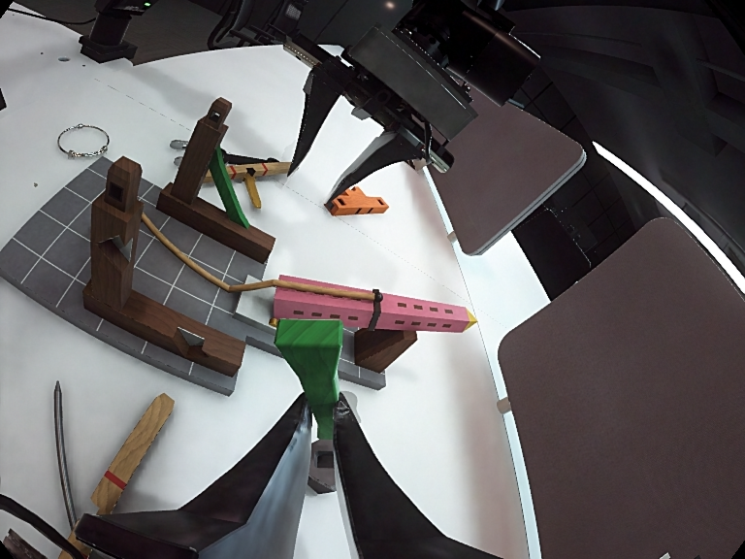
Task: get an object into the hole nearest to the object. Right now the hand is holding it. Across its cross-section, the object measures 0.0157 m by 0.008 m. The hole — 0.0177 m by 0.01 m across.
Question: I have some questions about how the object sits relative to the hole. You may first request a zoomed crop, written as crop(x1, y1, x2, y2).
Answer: crop(270, 380, 400, 510)
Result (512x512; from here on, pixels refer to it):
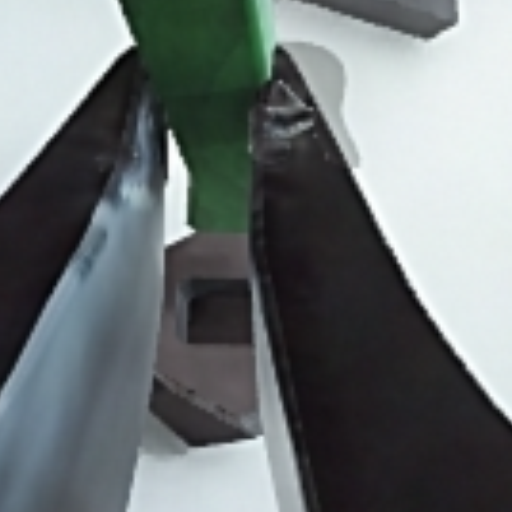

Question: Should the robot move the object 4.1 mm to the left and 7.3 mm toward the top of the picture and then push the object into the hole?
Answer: Not yet. That move goes the wrong way. Move the object 4.1 mm to the left and 7.3 mm toward the bottom of the picture. Then push it straight in.

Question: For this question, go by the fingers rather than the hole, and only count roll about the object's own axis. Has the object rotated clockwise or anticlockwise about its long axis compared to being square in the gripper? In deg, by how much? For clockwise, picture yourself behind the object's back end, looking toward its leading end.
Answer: Clockwise, 1°
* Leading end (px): (254, 203)
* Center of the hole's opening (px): (239, 311)
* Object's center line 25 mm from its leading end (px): (236, 138)
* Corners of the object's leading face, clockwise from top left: (189, 169), (321, 172), (321, 236), (186, 232)
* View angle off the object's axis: 16°
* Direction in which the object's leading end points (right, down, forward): [-0.03, 0.68, 0.73]
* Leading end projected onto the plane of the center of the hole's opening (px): (270, 264)
